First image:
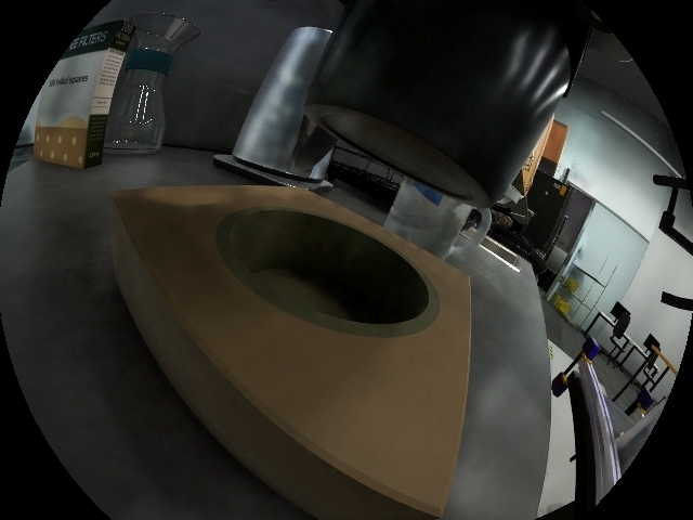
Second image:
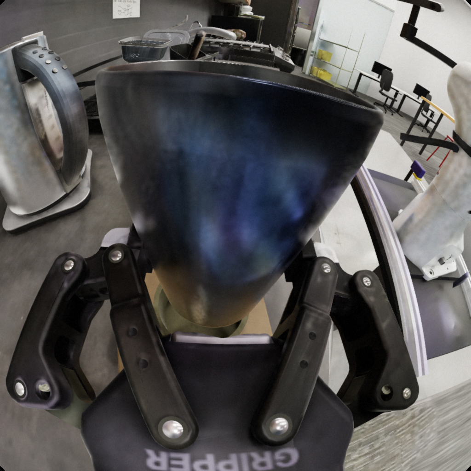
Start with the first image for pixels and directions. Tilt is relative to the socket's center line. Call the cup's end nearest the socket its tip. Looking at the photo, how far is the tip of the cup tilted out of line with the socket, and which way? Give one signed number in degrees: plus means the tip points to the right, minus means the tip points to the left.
-5°

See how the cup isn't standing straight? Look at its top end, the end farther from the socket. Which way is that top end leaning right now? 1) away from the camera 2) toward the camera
1

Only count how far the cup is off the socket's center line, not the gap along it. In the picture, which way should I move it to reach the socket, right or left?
left

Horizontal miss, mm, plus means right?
6 mm

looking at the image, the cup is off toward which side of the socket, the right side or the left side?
the right side

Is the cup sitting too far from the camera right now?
No

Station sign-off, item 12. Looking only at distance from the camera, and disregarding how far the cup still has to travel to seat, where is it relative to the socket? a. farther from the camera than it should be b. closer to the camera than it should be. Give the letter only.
b

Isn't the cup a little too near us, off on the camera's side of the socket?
Yes
